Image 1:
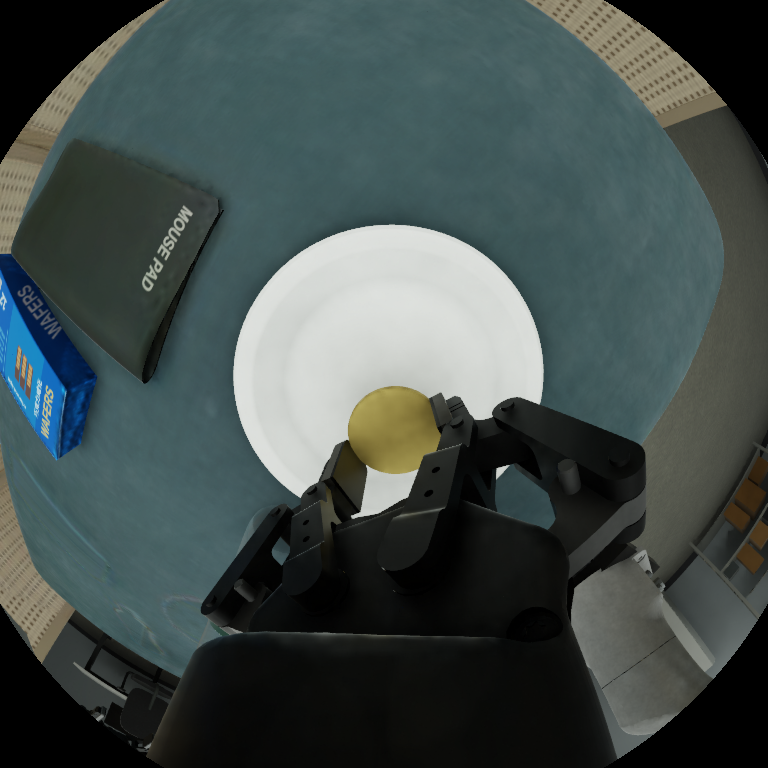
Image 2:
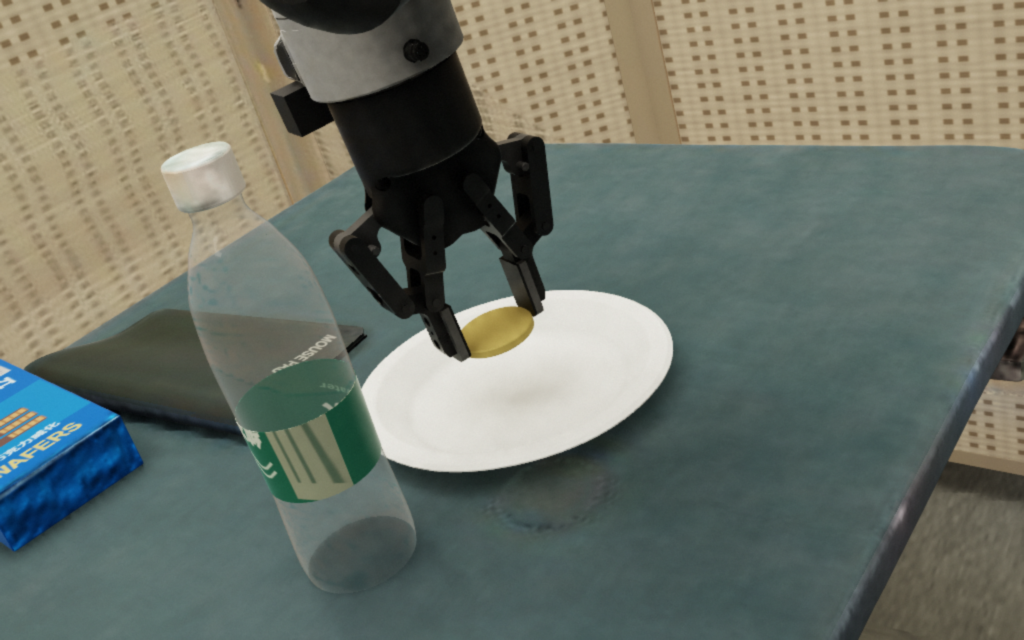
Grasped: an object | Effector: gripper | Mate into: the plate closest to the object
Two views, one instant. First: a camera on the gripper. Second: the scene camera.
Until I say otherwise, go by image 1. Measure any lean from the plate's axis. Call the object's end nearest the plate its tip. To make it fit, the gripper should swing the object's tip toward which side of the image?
Left

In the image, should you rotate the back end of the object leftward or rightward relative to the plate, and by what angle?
Rightward, 5.7°

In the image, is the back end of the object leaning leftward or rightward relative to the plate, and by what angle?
Leftward, 5.7°

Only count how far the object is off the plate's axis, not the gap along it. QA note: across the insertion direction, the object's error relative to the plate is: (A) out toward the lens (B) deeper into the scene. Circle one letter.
B

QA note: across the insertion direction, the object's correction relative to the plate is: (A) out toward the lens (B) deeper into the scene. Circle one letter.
A

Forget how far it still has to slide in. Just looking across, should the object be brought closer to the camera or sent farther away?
closer

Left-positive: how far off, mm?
3.7 mm

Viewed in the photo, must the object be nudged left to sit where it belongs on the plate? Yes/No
No

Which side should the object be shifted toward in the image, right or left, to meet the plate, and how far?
Right, 3.7 mm
